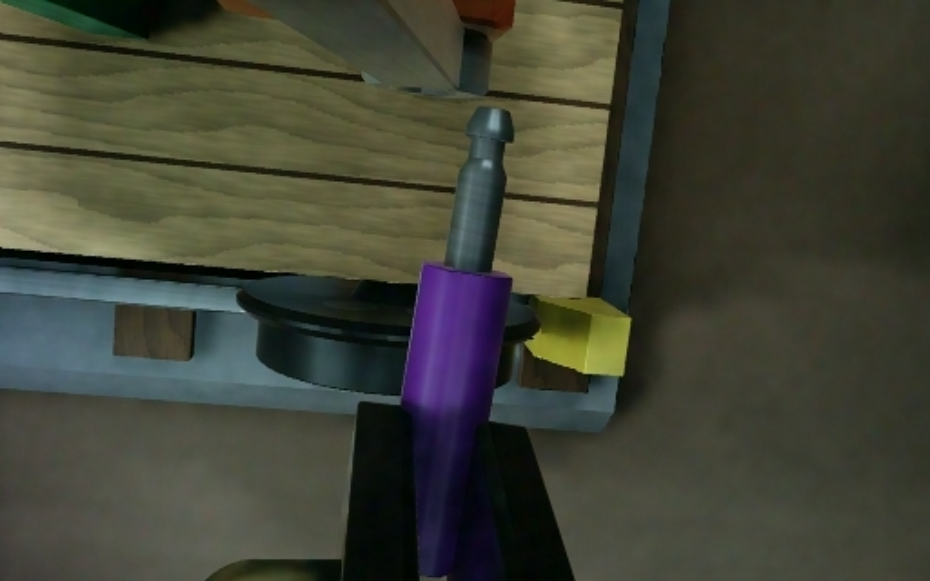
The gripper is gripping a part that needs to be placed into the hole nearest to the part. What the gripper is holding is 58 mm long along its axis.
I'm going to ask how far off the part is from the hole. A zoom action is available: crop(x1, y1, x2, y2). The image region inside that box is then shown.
crop(320, 0, 660, 340)
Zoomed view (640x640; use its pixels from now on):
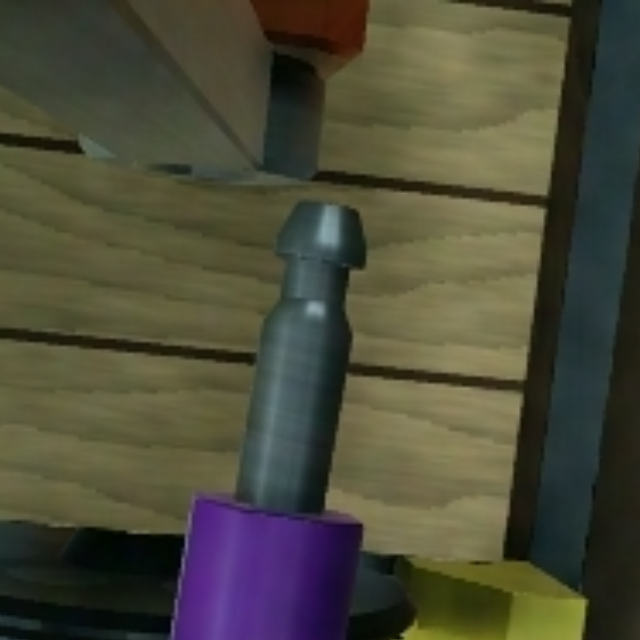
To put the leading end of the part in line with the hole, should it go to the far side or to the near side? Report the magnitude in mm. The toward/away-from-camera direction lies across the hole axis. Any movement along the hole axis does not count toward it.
Unclear from this view: probably between 5.0 mm to the near side and 8.0 mm to the far side. I'd look again from closer, or from another side.
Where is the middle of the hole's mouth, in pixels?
[197, 170]
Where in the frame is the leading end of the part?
[328, 205]
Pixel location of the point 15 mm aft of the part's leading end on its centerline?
[290, 435]
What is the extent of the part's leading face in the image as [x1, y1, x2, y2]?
[288, 197, 368, 213]
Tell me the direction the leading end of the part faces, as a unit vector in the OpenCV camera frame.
[0.16, -0.98, -0.11]
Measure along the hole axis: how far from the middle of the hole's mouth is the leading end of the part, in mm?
1.2 mm
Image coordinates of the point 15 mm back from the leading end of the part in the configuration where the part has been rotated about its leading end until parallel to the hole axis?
[303, 436]
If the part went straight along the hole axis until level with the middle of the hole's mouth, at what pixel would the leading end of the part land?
[330, 187]
